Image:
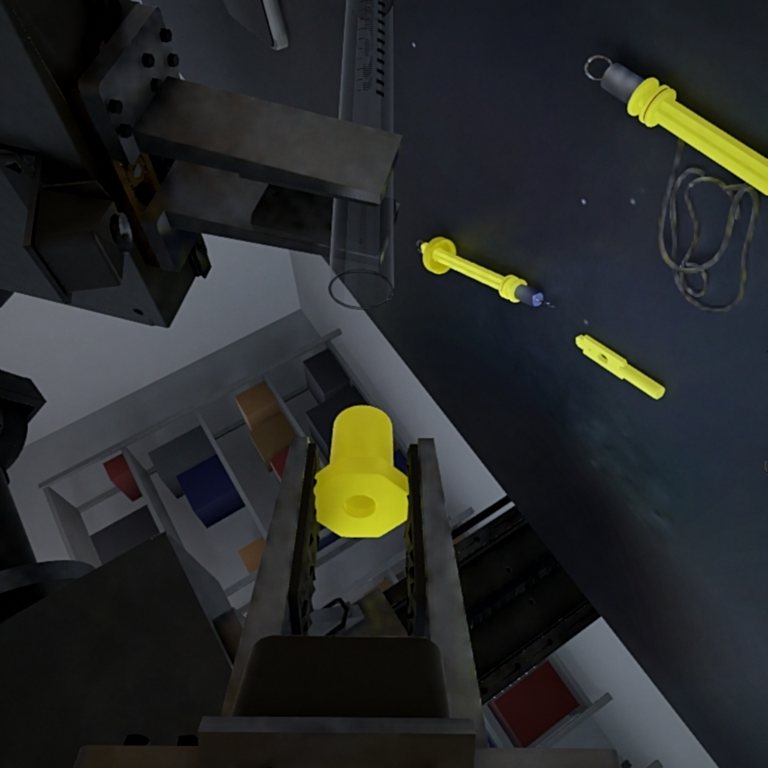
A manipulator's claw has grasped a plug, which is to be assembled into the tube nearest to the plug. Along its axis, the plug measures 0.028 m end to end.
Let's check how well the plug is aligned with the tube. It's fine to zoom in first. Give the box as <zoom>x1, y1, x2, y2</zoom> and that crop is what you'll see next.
<zoom>30, 150, 450, 570</zoom>
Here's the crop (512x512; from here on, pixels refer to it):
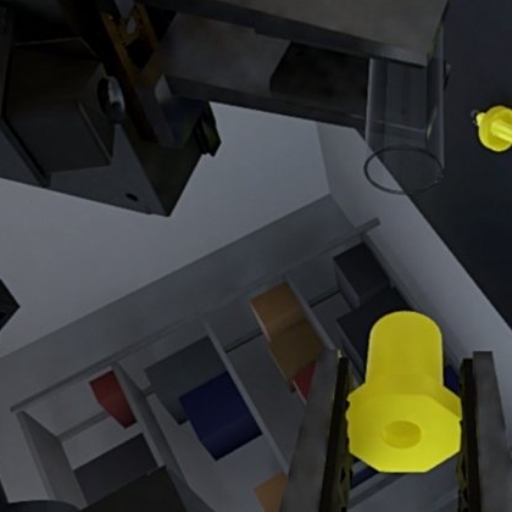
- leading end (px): (405, 337)
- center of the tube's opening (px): (403, 172)
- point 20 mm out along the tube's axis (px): (401, 244)
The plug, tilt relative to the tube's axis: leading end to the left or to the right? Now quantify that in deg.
right, 1°
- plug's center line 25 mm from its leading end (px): (402, 421)
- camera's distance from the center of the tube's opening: 18.8 cm
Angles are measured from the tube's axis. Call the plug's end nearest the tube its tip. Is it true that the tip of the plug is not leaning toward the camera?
Yes
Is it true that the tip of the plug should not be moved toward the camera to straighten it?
No
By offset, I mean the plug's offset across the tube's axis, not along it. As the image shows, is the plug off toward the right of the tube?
Yes
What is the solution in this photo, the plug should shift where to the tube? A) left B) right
A
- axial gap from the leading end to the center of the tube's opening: 38.2 mm
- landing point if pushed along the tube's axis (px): (409, 197)
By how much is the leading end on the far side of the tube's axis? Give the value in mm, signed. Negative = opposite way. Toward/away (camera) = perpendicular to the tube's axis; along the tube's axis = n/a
+10.2
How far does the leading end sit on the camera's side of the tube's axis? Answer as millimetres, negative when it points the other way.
-10.2
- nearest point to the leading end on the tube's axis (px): (399, 317)
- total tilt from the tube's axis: 24°
